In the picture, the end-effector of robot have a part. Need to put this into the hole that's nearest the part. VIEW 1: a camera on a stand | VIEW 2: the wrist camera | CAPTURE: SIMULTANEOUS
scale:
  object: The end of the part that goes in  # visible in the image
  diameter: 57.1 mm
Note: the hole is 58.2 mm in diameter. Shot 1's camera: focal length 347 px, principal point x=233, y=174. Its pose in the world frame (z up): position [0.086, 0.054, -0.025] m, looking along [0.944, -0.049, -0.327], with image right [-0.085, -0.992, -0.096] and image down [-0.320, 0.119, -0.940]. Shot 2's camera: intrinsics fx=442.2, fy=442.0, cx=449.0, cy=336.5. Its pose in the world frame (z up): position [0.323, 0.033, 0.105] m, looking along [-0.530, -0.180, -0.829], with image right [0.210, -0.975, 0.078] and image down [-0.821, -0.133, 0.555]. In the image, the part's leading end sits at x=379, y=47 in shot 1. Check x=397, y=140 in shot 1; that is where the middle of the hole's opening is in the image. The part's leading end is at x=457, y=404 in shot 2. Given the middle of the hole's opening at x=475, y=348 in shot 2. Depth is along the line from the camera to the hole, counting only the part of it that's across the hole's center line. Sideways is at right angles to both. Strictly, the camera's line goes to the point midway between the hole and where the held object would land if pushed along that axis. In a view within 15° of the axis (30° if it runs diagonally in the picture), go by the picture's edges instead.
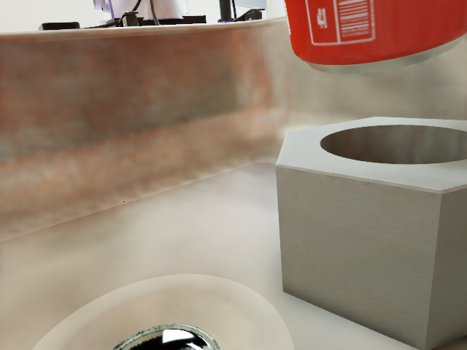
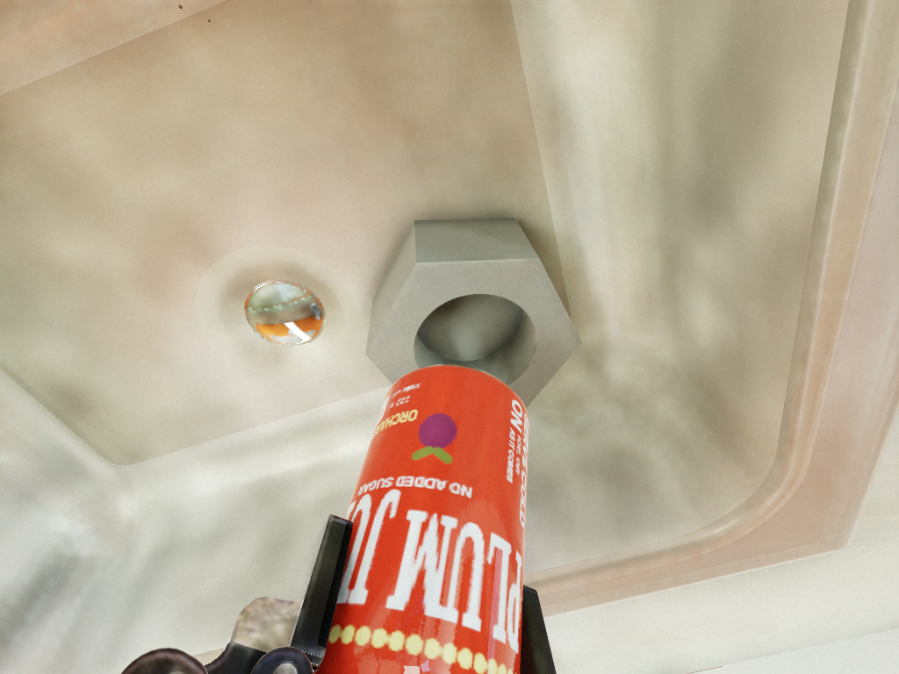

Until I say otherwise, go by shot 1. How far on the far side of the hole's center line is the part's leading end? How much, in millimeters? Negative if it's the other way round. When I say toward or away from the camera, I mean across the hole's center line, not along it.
-9.0

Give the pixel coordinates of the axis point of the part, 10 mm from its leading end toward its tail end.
x=377, y=16

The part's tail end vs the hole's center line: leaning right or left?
Left

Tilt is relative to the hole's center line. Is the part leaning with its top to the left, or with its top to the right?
Top to the left

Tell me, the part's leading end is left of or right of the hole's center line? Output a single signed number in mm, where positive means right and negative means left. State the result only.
-7.6

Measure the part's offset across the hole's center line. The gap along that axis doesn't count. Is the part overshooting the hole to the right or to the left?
left

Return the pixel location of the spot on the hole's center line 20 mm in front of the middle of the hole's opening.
x=400, y=87

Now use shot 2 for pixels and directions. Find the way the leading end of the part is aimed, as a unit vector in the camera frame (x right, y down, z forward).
[0.16, -0.68, 0.72]

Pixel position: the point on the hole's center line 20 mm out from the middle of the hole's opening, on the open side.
x=481, y=375

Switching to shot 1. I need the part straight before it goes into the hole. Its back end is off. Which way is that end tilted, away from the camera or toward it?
Toward the camera.

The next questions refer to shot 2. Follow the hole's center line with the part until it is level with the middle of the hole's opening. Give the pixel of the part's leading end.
x=450, y=353

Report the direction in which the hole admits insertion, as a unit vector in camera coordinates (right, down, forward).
[-0.08, -0.55, 0.83]

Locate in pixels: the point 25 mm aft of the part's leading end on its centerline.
x=447, y=458

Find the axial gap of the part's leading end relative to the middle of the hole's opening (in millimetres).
35.1 mm

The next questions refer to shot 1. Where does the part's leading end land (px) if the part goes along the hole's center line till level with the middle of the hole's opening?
x=375, y=146

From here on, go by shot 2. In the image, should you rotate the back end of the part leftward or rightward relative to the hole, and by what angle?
Rightward, 15°

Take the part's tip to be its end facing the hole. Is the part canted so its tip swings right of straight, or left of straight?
Right
